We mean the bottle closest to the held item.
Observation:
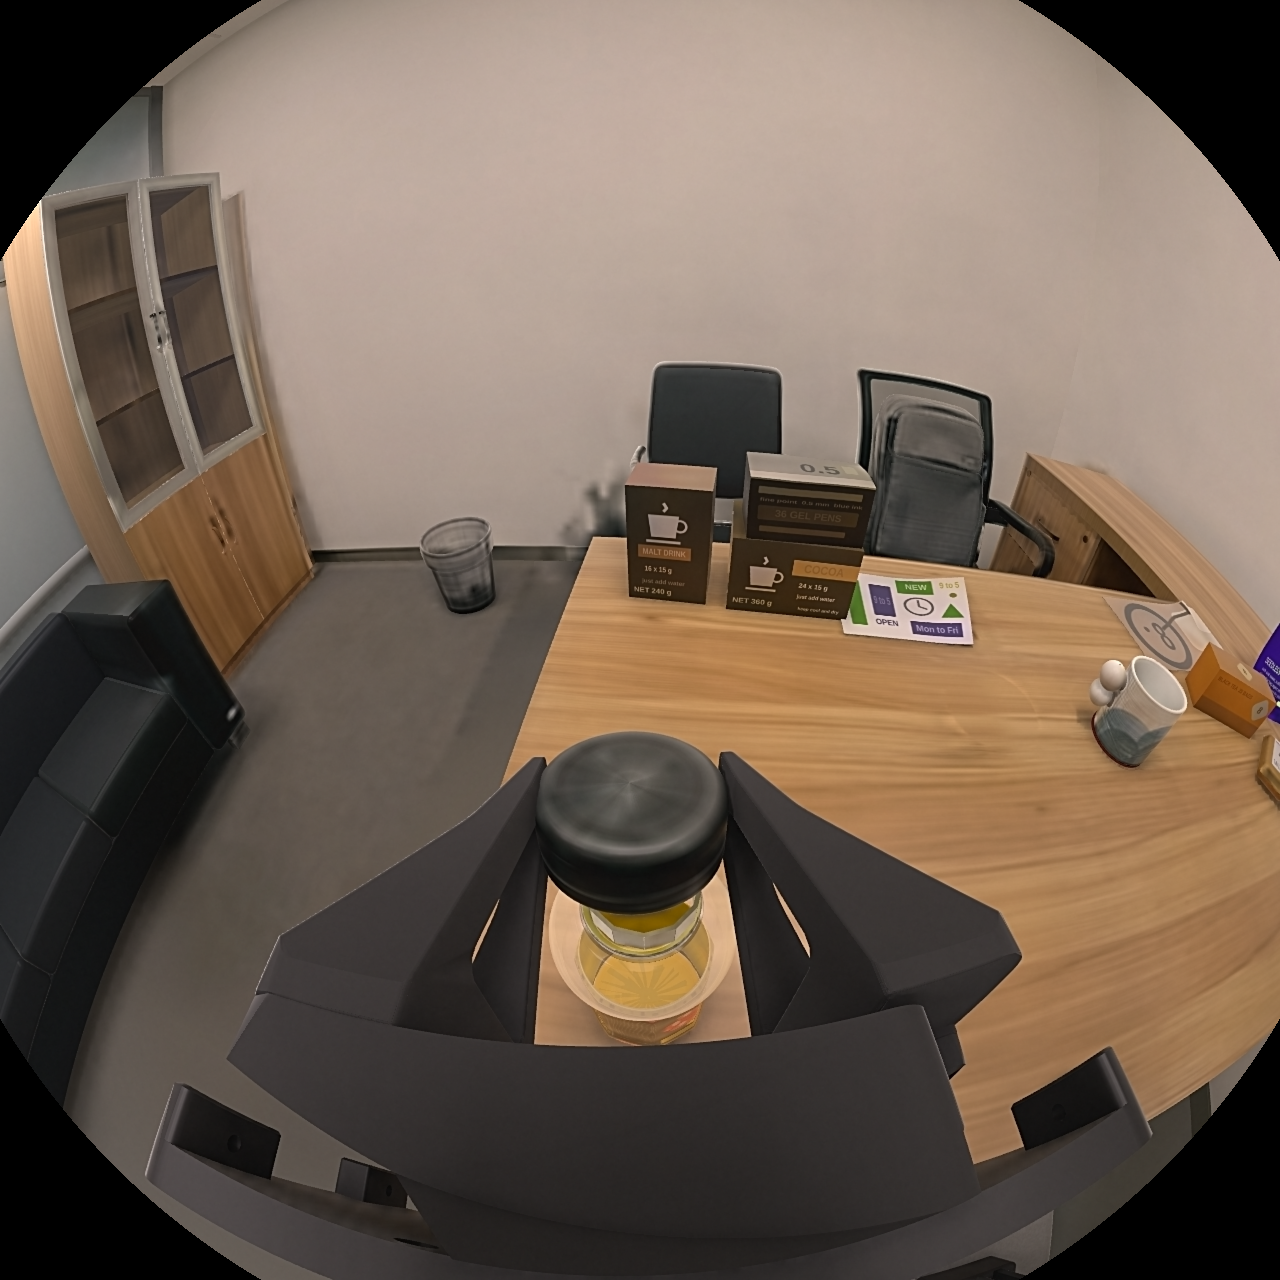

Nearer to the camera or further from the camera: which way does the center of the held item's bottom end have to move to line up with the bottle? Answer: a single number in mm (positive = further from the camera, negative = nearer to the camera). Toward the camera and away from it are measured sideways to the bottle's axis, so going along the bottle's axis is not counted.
5.5
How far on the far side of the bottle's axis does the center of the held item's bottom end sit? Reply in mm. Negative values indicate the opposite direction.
-5.5
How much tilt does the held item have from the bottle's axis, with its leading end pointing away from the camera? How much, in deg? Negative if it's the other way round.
-14
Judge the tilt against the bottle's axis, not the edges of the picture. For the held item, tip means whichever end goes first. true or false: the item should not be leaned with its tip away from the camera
false
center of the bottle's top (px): (643, 880)
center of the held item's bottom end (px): (632, 840)
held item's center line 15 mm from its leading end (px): (629, 793)
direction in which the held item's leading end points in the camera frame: [0.02, 0.89, 0.45]
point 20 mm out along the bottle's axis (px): (642, 852)
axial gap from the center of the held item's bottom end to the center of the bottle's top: 38.7 mm
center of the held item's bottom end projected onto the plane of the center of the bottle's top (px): (636, 898)
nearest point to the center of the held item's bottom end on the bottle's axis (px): (640, 819)
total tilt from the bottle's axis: 14°
